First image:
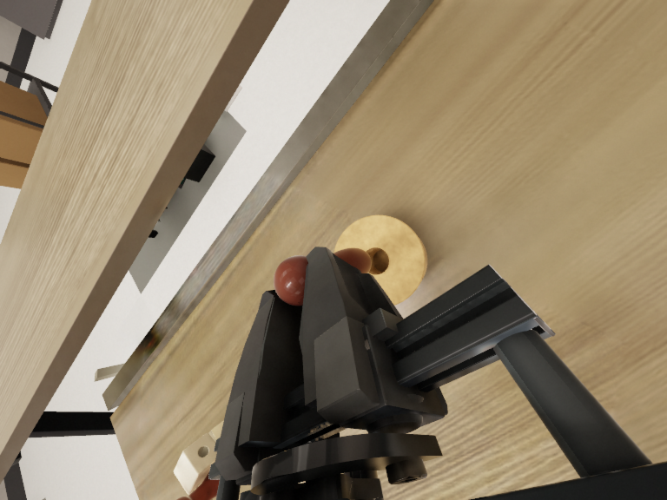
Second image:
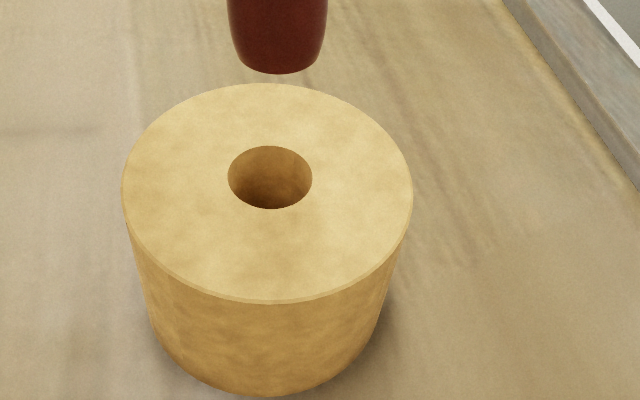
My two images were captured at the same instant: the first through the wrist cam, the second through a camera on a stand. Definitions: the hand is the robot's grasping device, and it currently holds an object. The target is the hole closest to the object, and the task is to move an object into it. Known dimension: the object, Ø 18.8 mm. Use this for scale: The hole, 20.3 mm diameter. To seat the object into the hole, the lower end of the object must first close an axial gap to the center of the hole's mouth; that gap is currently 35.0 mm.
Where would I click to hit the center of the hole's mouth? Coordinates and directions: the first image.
(375, 261)
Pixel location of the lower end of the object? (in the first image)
(358, 262)
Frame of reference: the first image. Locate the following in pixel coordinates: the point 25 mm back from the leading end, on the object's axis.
(341, 267)
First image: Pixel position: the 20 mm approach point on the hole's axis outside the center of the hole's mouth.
(368, 261)
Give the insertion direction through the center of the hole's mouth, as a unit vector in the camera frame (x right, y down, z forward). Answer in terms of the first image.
[0.41, 0.03, 0.91]
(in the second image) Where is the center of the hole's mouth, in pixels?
(270, 176)
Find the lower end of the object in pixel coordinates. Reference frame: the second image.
(278, 52)
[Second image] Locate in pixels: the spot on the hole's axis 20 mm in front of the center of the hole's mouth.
(272, 114)
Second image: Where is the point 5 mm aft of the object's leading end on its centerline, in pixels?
(277, 30)
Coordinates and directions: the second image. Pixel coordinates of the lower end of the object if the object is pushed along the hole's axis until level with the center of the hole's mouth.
(272, 171)
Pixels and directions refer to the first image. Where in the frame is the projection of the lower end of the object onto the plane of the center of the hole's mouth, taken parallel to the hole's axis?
(373, 261)
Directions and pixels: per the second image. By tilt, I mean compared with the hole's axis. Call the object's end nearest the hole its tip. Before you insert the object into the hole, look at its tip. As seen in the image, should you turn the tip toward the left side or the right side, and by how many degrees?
The left side, 3 degrees
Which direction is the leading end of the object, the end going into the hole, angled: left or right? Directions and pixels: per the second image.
right
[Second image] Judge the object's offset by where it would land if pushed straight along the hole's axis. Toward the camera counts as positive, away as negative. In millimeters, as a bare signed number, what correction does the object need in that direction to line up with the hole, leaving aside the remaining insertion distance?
1.6
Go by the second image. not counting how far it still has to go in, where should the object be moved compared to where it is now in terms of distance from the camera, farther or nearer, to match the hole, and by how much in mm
nearer, 1.6 mm
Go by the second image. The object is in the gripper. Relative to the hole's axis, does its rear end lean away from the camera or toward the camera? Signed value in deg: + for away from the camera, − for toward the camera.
5
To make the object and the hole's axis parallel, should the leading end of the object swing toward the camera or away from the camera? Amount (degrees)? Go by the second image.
5 degrees away
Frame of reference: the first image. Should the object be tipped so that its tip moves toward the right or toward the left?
Its tip should move toward the left.
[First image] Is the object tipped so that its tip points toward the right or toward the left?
Its tip points toward the right.
